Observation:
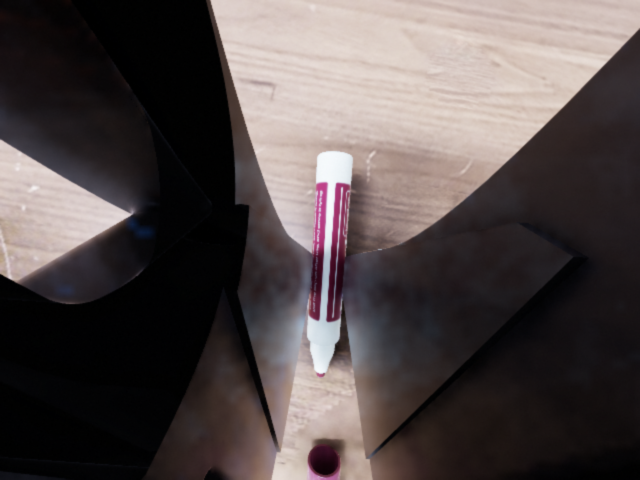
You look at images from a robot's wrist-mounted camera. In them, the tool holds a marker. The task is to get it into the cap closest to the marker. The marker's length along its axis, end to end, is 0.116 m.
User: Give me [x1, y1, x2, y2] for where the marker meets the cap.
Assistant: [220, 220, 480, 480]
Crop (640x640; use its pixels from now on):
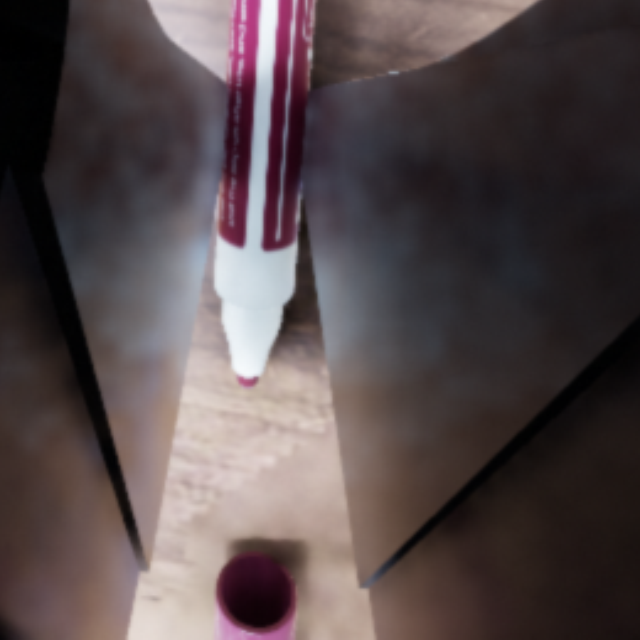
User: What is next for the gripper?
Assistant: Swing the marker's tail end 12.3° to the far side, pivoting on its leading end. Move the marker 4 mm right and 6 mm to the near side. Then slide it straight in.
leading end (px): x=247, y=384
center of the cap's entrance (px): x=256, y=589
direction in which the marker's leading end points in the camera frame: [-0.06, 0.99, 0.13]
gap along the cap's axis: 36 mm
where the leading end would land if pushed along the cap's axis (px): x=237, y=557
